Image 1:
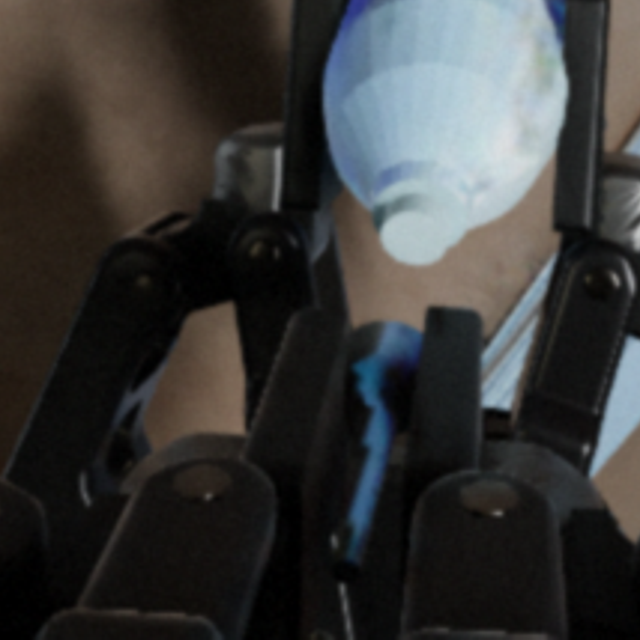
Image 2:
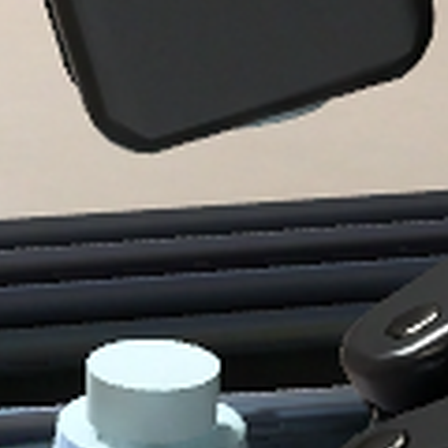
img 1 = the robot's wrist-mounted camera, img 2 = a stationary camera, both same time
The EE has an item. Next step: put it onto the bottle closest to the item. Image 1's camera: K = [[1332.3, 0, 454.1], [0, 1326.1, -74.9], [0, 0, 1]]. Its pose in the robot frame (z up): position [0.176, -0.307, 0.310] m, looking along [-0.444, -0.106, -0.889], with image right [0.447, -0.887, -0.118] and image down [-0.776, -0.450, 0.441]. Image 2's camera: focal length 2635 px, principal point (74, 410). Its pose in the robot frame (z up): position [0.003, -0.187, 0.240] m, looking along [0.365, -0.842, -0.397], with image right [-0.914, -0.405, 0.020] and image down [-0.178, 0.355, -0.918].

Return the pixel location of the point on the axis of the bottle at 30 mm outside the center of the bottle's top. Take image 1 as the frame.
(375, 413)

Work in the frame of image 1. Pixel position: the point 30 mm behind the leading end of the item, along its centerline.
(346, 556)

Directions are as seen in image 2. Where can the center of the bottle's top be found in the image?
(153, 364)

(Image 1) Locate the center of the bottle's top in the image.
(414, 238)

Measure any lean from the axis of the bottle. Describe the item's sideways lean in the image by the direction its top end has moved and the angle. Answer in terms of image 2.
Left, 8°

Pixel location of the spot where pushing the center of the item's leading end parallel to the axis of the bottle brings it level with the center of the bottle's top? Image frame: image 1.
(410, 263)

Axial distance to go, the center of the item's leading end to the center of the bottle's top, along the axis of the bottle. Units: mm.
18.5 mm

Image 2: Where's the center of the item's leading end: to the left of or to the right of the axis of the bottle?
Right

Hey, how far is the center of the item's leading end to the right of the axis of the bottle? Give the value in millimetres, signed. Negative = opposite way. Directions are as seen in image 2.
4.4

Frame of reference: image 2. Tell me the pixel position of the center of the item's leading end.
(230, 102)

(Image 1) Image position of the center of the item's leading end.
(387, 366)

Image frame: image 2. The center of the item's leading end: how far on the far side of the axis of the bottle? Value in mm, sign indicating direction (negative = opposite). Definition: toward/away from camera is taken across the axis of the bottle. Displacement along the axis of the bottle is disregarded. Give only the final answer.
-0.2

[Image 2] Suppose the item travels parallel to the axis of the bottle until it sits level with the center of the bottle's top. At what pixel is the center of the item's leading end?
(218, 367)
